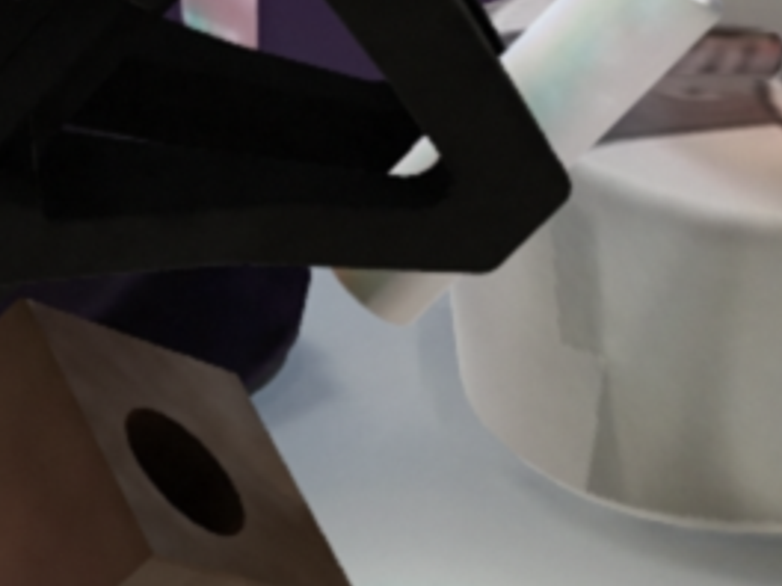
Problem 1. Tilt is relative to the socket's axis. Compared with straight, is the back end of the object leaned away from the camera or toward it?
Toward the camera

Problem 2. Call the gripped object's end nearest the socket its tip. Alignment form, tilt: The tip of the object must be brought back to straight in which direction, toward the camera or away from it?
The tip must be brought back 4° toward the camera.

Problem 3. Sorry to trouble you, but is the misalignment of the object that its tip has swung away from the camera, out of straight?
Yes

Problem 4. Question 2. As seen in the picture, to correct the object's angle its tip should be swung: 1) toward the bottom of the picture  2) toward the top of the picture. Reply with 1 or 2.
2

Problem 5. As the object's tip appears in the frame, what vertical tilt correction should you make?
Tip tilted up

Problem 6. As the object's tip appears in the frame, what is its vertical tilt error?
Tip tilted down

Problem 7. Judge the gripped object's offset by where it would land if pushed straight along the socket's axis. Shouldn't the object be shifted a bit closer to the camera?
Yes

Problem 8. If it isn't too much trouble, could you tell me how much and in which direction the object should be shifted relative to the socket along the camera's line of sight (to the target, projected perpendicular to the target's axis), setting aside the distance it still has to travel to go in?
3.0 mm toward the camera

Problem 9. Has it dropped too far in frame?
No

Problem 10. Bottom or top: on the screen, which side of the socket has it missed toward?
top

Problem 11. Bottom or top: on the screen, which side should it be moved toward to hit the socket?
bottom
